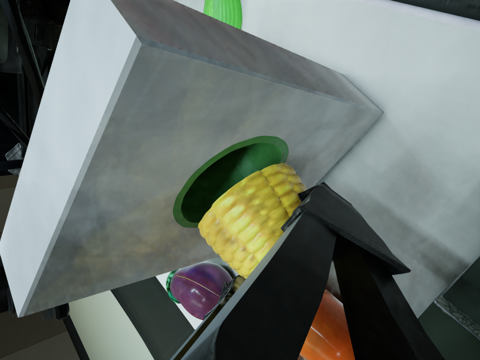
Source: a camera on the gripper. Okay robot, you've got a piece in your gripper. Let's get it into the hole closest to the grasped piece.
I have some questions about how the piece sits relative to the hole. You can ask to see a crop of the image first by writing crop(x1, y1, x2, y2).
crop(180, 70, 360, 250)
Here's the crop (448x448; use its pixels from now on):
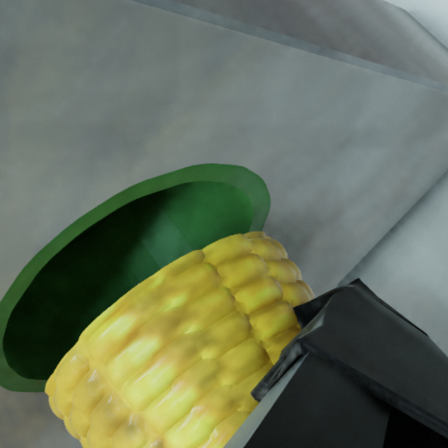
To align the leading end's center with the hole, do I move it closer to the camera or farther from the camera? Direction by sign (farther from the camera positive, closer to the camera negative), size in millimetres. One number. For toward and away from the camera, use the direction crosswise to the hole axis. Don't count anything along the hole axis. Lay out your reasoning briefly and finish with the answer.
Leading end at [161, 323], hole at [131, 288]
Gap along the axis ≈ 5.4 mm
Pushed straight in, it lands at [141, 295]
Its miss has a component of 12.0 px farther from the camera
Scale that way ≈ 2.88 px/mm
Offset = 12.0 / 2.88 = 4.2 mm
=> -4.2
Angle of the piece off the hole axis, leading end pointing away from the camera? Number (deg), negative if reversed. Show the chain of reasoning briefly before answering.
If it were straight, the piece would be seen about 68° from end-on
It's seen about 74° from end-on
Its tail end leans 74 - 68 = 6° farther from the camera, so its leading end points closer to the camera
=> -6
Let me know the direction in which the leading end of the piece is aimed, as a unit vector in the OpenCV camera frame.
[-0.56, -0.76, 0.33]
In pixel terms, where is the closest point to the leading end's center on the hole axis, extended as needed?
[151, 317]
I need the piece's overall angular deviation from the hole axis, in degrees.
6°
